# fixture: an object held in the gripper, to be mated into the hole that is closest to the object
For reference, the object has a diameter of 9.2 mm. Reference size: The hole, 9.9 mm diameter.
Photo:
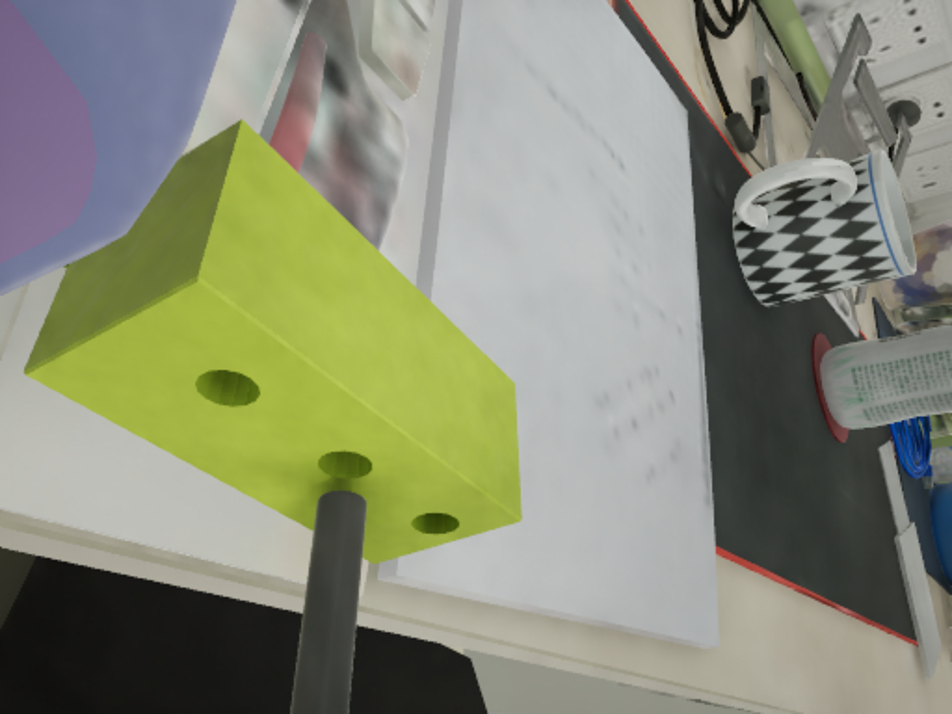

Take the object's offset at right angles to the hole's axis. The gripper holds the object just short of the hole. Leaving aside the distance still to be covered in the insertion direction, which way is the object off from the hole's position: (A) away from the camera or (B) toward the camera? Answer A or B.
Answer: A
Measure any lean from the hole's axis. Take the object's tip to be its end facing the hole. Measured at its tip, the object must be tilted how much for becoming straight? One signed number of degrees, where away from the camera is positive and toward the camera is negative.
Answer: +2°
